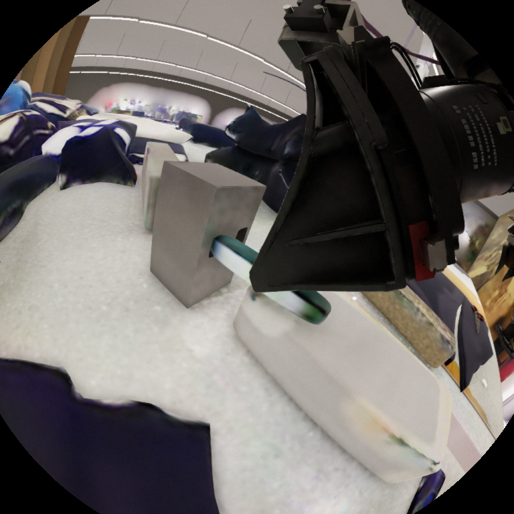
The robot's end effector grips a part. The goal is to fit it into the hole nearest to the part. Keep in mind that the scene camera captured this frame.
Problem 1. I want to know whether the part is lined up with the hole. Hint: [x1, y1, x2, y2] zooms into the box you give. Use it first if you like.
[170, 190, 270, 290]
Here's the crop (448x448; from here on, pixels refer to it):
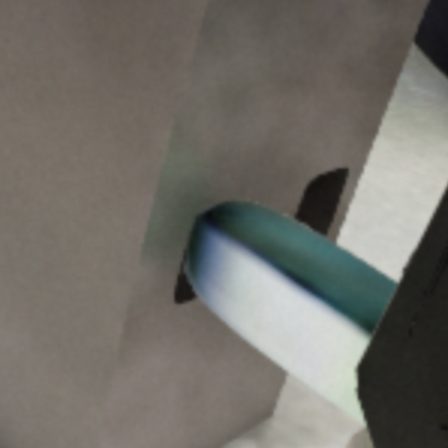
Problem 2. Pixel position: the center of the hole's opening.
(211, 251)
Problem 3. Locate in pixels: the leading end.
(201, 231)
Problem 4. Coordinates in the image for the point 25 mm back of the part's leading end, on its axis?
(333, 322)
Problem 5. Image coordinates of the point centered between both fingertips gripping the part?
(379, 341)
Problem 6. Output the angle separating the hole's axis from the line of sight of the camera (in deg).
61°
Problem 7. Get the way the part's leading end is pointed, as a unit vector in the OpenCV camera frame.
[-0.80, -0.53, 0.29]
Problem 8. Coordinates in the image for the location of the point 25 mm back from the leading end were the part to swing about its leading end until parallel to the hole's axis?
(330, 322)
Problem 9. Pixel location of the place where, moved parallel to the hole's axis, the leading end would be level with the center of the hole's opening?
(195, 227)
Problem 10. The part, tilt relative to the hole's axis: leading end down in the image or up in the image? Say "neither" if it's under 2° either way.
neither
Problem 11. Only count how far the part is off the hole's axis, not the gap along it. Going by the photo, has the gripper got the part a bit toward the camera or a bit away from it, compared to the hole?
A bit toward the camera, 8.2 mm.
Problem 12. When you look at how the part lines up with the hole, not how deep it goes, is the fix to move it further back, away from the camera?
Yes
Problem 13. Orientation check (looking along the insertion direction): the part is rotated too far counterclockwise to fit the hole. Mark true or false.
True
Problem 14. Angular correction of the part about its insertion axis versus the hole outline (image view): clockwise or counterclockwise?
clockwise
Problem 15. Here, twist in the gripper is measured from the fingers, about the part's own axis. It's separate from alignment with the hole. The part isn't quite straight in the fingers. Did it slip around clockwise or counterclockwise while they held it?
It slipped around counterclockwise, 9 degrees.
